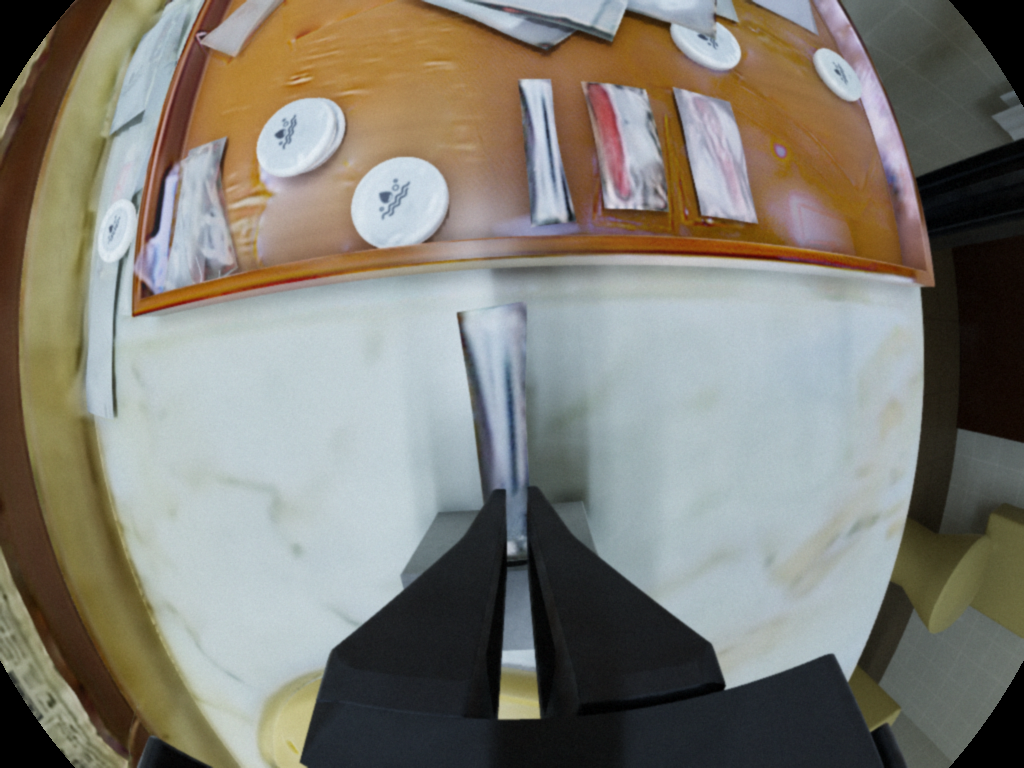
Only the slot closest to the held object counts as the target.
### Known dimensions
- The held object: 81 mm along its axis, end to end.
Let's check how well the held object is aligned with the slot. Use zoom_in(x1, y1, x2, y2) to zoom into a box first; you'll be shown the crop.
zoom_in(350, 350, 610, 610)
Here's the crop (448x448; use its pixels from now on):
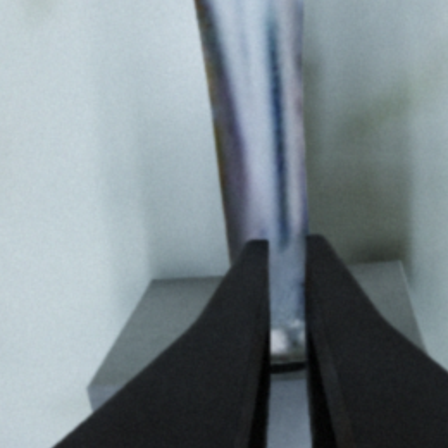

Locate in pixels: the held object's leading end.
(280, 365)

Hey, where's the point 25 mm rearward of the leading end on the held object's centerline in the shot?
(271, 260)

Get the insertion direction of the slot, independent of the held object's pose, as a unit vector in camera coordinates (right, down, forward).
[0.11, 0.99, 0.08]

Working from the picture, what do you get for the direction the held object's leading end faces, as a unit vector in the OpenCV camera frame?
[0.06, 0.94, 0.33]

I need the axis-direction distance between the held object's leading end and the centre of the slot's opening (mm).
3

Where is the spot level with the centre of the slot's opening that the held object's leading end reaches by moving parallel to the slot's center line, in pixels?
(282, 378)

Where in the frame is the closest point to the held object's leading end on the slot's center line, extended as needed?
(281, 353)

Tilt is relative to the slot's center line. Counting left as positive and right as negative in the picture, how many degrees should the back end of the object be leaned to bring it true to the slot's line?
2°

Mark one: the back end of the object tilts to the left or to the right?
right

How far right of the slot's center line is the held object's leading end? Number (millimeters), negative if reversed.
0

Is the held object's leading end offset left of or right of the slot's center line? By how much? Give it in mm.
0 mm

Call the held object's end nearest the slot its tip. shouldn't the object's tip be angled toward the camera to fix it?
yes

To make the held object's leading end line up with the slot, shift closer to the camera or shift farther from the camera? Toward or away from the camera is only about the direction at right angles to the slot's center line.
farther

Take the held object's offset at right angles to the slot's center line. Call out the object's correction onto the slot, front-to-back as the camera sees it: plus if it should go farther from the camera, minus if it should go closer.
+5 mm

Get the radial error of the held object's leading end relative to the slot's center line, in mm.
5
